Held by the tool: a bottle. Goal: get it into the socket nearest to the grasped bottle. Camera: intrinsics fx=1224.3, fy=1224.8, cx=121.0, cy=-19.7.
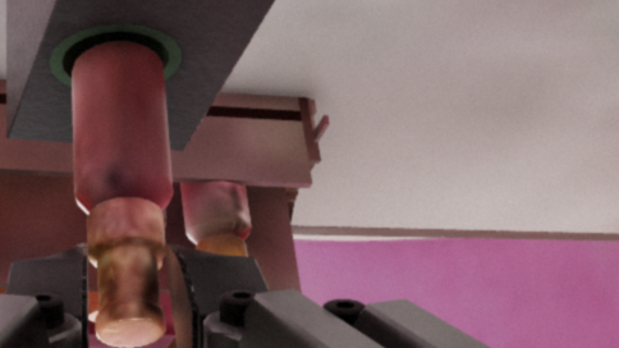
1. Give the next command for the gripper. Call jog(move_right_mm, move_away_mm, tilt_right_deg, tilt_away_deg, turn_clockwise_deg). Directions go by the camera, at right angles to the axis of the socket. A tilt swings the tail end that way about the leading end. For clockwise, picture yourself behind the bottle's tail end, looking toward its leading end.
jog(-0.4, 1.7, 0, 3, 0)
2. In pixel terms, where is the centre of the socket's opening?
(115, 60)
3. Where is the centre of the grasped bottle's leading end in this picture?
(117, 63)
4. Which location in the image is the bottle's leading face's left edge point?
(72, 66)
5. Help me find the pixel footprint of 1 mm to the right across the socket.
4.8
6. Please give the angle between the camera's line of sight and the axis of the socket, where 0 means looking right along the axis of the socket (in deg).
58°
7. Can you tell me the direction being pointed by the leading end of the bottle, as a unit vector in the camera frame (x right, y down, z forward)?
[-0.05, -0.78, 0.62]
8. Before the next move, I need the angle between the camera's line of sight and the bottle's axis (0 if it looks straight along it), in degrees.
55°
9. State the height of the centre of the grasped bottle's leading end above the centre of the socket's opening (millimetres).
1.8 mm
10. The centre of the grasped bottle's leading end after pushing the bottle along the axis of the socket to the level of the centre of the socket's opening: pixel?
(117, 56)
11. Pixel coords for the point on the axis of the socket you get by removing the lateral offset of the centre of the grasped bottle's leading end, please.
(116, 68)
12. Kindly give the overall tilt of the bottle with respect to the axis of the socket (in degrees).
3°
